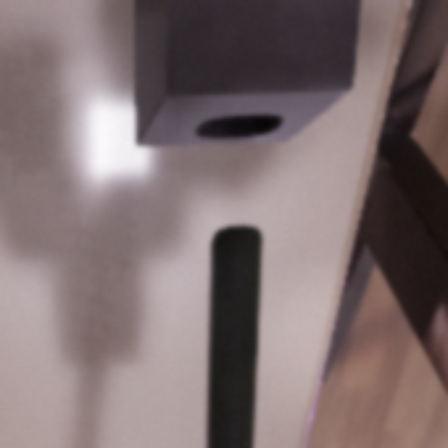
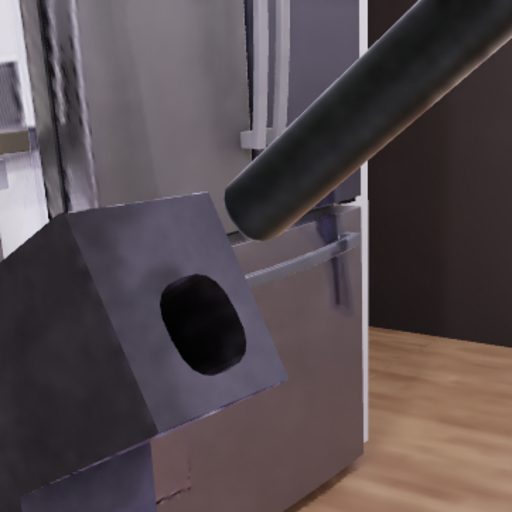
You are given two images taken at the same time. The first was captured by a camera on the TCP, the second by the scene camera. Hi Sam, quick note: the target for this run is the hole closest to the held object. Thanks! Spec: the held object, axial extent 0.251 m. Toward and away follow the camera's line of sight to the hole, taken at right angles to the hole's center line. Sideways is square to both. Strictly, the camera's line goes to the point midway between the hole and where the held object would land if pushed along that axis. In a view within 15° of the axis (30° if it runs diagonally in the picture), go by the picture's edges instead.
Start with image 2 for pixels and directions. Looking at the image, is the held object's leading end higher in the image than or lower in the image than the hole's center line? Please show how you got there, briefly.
Leading end at (247, 216), hole at (204, 324)
Gap along the axis ≈ 14.6 mm
Pushed straight in, it lands at (169, 267)
Its miss has a component of 66.7 px up in the image
Scale that way ≈ 7.99 px/mm
Offset = 66.7 / 7.99 = 8.3 mm
Final answer: Higher
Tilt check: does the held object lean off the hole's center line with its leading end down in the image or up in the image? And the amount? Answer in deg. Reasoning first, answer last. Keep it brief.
Leading end at (247, 216)
30 mm back along its center line: (443, 38)
If it were straight, that would be at (465, 74)
The difference has a component of 42.3 px up in the image
At about 11.13 px/mm, that's 42.3 / 11.13 = 3.8 mm
Its back end leans asin(3.8 / 30) = 7° that way, so its leading end points down in the image
Final answer: Down, 7 degrees
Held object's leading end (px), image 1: (236, 229)
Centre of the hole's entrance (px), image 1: (238, 127)
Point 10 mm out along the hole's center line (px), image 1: (235, 203)
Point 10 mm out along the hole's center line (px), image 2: (258, 294)
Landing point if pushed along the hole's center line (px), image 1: (241, 112)
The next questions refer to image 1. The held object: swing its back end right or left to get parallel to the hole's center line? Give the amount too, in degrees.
Left, 1 degree
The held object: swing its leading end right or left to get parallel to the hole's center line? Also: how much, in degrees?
Right, 1 degree
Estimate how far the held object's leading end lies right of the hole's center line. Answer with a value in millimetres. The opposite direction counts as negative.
0.3
